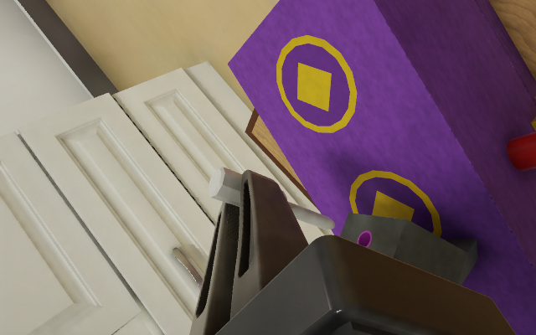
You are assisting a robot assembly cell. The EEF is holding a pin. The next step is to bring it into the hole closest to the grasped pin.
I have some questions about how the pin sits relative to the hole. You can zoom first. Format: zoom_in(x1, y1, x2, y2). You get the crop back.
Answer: zoom_in(270, 160, 410, 300)
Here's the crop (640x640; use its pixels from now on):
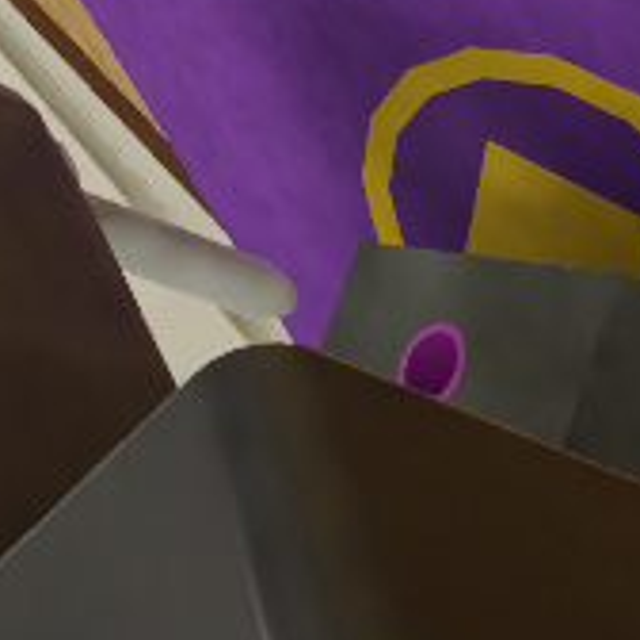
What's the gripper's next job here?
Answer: Tilt the pin's back end 5° toward the top of the picture and 7° away from the viewer, pivoting on its leading end. Shift the pin 0.73 cm toward the viewer. Then guide it straight in.
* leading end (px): (288, 300)
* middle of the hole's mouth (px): (430, 366)
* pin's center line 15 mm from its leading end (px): (176, 258)
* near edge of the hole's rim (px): (452, 377)
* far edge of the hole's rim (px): (409, 356)
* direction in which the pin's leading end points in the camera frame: [0.82, 0.35, 0.46]
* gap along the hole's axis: 1.38 cm
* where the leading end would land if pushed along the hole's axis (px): (389, 351)
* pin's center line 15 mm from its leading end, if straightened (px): (173, 243)
